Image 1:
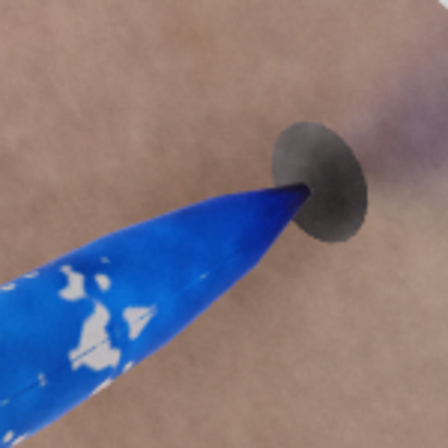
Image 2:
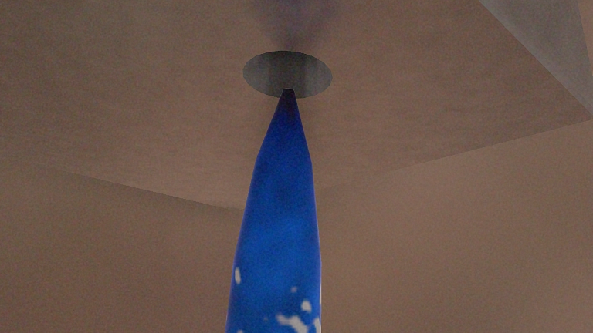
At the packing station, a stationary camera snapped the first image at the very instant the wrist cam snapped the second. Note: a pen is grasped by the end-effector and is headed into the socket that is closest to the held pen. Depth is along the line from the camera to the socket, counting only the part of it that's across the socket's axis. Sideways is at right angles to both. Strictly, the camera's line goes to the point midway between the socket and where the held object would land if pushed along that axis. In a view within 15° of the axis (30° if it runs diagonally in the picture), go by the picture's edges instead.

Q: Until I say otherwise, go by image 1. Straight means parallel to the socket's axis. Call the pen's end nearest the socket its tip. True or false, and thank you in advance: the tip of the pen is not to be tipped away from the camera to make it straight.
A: False
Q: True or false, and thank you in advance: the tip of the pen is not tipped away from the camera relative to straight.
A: True
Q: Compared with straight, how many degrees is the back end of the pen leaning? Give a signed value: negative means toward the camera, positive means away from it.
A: +2°
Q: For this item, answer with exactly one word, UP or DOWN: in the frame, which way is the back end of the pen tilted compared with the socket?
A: DOWN
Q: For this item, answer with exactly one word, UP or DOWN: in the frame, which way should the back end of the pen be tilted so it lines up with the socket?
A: UP
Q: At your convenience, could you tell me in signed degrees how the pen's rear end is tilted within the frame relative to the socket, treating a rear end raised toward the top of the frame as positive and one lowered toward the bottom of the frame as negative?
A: -3°
